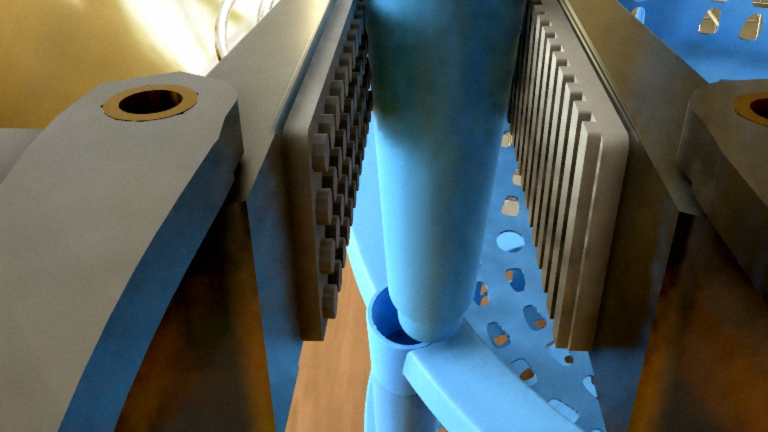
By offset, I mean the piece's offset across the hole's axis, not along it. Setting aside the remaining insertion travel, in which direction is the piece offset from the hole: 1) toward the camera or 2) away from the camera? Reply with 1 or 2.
1
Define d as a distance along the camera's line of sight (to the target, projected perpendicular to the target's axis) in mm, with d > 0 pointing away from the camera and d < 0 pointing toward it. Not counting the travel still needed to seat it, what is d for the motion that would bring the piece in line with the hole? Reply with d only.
2.3
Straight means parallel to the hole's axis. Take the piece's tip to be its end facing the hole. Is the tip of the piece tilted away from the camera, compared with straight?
Yes
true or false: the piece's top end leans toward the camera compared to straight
true
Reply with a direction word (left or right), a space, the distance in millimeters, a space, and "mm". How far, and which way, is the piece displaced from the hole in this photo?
right 5.9 mm
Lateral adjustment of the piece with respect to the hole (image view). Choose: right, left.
Left
